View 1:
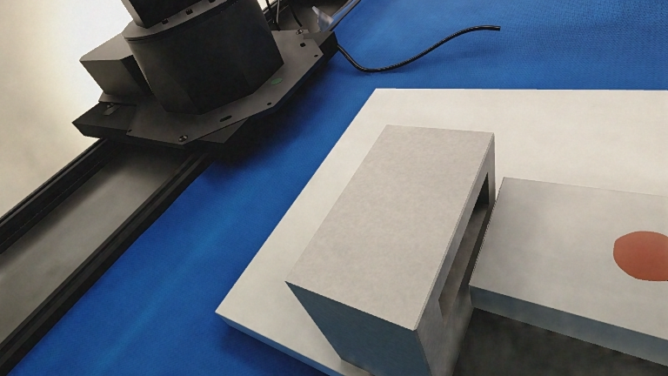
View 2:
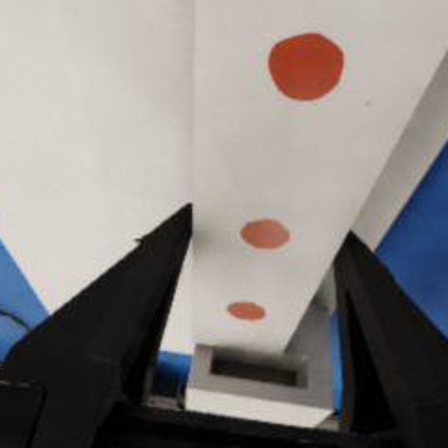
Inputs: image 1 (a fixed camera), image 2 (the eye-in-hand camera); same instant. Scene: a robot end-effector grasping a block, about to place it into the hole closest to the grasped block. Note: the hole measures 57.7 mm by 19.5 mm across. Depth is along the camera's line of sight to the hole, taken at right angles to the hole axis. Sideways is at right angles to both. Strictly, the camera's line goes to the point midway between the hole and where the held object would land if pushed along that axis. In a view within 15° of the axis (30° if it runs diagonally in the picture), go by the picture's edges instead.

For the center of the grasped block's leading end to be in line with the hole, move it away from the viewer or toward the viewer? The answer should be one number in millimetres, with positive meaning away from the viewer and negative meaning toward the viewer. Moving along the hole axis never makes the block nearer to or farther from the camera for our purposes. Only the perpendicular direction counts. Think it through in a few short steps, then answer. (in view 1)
View 1: leading end at x=488, y=237, hole at x=467, y=244
View 2: leading end at x=237, y=336, hole at x=259, y=364
Let g be the gap along the axis, d the offset away from view 1's camera, and s the offset downward in view 1
s ≈ -4.2 mm
In view 1 it looks 7.0 mm out along the axis: 0.98 g + 0.21 d = 7.0
In view 2 it looks -19.4 mm across the axis (right is positive): -0.82 d + 0.57 s = -19.4
Solving: g = 2.7 mm, d = 20.7 mm
Final answer: -20.7
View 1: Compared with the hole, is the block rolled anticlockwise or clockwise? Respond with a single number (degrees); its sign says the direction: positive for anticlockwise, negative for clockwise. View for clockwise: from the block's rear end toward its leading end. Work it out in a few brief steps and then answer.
Across its leading end, its midline runs from x=469, y=296 to x=503, y=189
Matched to the hole, that would run from x=469, y=295 to x=503, y=189
So it's rolled about 1° anticlockwise
Final answer: 1
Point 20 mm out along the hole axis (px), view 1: x=529, y=259
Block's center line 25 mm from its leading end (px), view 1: x=559, y=252
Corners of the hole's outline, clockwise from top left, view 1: x=488, y=170, x=489, y=204, x=444, y=328, x=438, y=300
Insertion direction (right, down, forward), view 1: [-0.83, -0.16, 0.54]
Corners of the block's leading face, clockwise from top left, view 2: x=195, y=317, x=282, y=330, x=281, y=355, x=191, y=342
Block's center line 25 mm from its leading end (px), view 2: x=242, y=317
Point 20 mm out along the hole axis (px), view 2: x=265, y=352
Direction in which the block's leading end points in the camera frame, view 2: [-0.12, 0.61, 0.79]
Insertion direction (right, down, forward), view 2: [-0.13, 0.61, 0.78]
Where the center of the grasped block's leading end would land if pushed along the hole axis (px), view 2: x=237, y=337
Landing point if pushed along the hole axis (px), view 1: x=480, y=236
